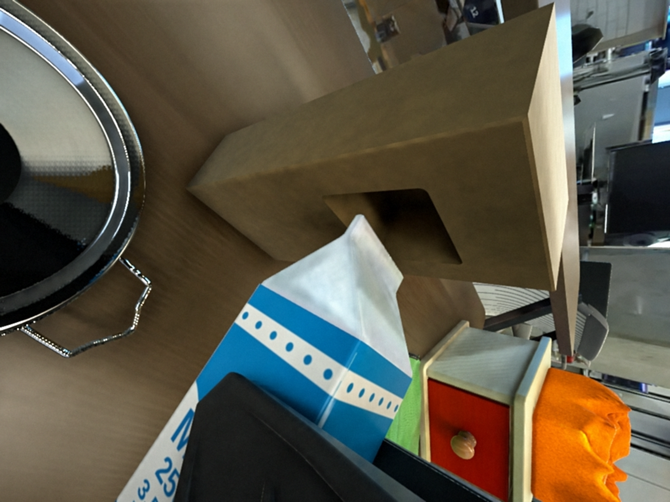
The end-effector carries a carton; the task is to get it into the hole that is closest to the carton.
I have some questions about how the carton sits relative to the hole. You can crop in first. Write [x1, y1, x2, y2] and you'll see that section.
[190, 102, 590, 502]
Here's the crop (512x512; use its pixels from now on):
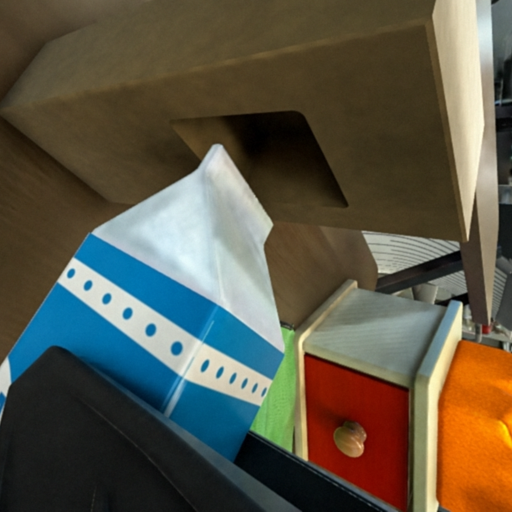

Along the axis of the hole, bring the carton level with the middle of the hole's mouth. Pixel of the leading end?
(260, 157)

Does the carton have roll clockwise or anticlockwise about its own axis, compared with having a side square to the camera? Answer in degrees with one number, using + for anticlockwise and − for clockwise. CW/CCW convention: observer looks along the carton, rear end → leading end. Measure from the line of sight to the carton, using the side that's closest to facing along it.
33

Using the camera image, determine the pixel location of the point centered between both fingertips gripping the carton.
(103, 377)

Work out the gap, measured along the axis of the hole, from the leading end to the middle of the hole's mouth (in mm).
9

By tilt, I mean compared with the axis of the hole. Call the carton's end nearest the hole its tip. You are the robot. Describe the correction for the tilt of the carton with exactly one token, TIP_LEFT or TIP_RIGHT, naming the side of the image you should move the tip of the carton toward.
TIP_LEFT

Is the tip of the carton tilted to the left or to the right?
The tip is tilted to the right.

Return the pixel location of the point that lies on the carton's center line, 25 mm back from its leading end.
(199, 274)

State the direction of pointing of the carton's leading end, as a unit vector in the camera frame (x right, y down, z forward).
[0.50, -0.83, 0.25]

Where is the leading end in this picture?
(248, 187)

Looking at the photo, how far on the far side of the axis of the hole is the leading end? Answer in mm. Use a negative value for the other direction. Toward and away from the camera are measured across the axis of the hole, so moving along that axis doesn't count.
-4

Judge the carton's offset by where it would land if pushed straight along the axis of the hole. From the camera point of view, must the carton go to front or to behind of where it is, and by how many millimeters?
To behind, 4 mm

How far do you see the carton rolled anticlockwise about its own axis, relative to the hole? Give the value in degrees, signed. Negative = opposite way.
-7

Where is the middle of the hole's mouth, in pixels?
(258, 164)

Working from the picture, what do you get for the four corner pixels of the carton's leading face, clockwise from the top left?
(213, 141), (224, 144), (275, 222), (266, 218)

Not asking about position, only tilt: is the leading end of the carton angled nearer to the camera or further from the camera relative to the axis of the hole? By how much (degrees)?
7 deg nearer

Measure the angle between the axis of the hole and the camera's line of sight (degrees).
60

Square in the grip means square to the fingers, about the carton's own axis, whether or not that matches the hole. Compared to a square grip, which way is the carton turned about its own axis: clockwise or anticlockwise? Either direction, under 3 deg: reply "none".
Clockwise

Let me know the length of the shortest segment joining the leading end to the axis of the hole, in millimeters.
4
